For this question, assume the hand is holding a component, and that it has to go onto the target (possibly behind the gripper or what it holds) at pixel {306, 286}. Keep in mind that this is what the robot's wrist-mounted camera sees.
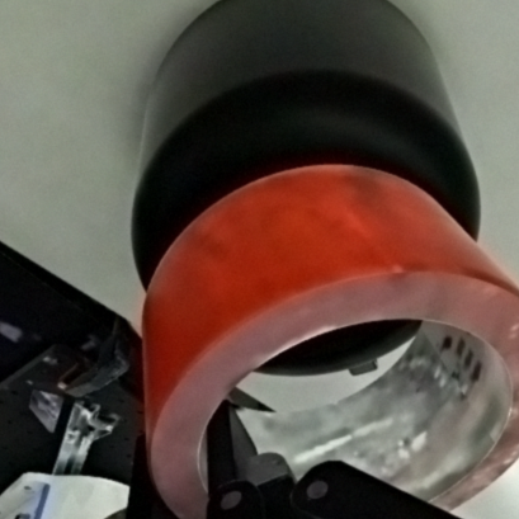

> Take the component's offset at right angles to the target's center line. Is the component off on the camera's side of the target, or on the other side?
the camera's side
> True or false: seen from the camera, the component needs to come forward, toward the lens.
False
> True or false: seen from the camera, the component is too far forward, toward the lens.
True
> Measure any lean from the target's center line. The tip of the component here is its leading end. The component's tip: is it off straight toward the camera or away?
Away, by 5.5°.
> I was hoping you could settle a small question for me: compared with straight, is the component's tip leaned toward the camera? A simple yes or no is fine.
No
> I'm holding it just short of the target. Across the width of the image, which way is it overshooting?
To the left.
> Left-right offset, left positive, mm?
1.1 mm
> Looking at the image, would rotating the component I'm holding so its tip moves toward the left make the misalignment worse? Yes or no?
Yes
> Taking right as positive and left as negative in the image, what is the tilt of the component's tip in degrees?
-11.0°
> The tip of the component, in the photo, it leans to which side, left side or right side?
left
